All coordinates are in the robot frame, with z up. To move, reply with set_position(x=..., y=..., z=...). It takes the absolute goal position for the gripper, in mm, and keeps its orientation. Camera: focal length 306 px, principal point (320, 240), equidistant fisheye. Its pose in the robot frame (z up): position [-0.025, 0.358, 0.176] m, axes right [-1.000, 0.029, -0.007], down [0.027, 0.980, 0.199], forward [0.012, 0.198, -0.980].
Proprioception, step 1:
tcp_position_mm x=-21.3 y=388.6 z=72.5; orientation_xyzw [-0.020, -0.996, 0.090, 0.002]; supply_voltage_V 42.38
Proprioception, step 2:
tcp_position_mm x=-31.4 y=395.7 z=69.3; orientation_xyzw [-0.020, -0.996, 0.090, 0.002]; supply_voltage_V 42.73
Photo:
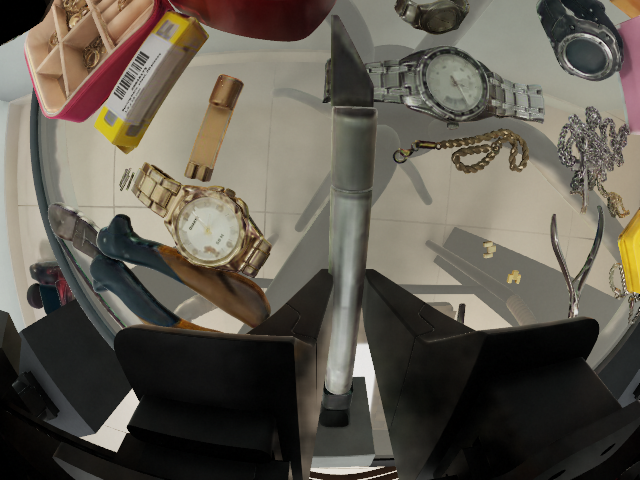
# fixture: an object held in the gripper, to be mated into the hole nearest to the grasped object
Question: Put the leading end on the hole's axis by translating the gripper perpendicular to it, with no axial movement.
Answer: set_position(x=-31.5, y=395.0, z=67.2)
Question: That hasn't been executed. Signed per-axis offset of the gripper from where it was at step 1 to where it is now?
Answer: x=-10.1 y=7.1 z=-3.2
